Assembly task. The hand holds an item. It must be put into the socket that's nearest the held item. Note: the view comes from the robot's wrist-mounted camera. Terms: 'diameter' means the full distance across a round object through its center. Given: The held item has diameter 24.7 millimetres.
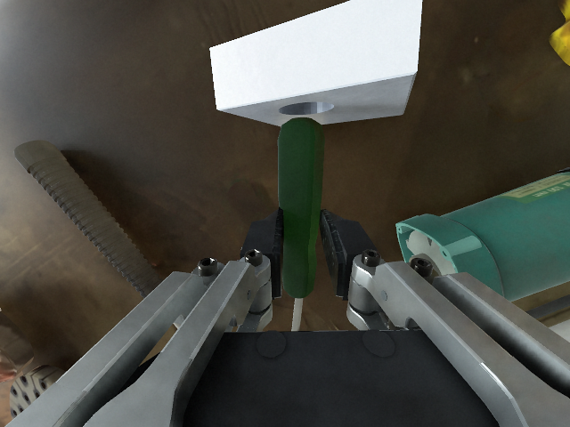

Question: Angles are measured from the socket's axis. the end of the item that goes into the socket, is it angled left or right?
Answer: right
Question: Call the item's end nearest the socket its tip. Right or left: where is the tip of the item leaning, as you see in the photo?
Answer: right
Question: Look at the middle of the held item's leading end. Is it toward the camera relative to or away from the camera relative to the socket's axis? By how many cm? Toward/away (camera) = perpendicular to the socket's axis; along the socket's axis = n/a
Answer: Can't tell exactly from this view: probably between 0.30 cm toward and 0.70 cm away. A closer look or another angle would help.
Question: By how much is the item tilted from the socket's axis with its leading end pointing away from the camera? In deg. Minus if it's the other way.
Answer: +3
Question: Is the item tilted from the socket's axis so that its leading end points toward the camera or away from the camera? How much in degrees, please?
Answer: away, 3°
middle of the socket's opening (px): (305, 109)
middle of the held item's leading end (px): (302, 119)
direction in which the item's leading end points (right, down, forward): [0.03, -0.98, -0.18]
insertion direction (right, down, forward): [-0.05, -0.97, -0.23]
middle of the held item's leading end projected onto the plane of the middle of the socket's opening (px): (301, 109)
